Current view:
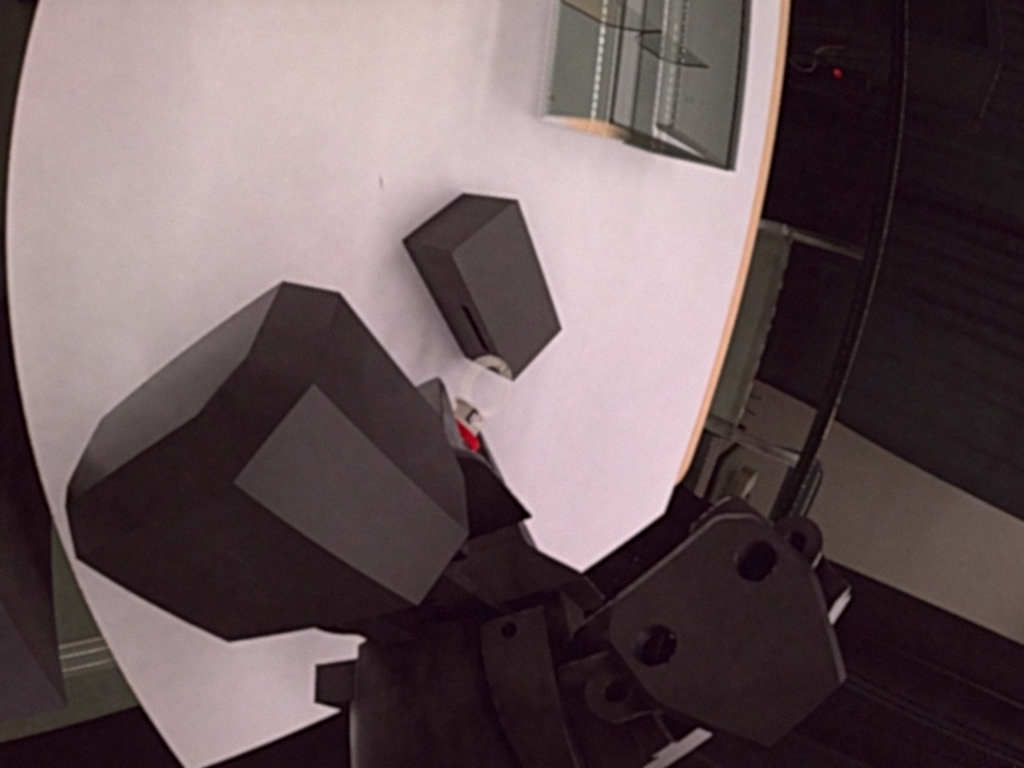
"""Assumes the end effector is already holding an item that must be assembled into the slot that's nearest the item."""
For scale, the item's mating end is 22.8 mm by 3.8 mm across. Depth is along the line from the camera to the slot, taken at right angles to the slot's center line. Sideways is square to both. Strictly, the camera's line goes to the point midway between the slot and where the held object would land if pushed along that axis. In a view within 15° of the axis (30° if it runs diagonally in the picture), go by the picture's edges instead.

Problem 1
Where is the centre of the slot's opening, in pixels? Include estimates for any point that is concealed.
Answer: (475, 329)

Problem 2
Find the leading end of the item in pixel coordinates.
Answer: (505, 365)

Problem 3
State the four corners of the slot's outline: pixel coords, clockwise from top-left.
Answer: (460, 304), (468, 307), (490, 352), (482, 349)

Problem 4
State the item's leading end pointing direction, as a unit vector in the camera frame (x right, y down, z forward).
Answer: [0.57, -0.74, 0.36]

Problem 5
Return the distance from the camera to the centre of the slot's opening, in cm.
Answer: 17.7 cm

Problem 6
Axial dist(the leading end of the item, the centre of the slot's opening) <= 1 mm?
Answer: yes

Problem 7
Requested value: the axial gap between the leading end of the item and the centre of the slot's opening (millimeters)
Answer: 0.8 mm

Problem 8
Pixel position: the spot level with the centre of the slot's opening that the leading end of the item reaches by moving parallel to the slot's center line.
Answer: (506, 363)

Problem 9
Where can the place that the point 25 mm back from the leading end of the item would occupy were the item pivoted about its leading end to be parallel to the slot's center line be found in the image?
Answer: (459, 413)

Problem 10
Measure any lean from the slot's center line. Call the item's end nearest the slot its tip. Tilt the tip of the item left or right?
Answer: Right

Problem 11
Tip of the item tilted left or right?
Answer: Left

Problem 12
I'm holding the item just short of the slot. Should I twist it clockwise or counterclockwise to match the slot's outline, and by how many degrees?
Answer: Clockwise, 7.9 degrees.
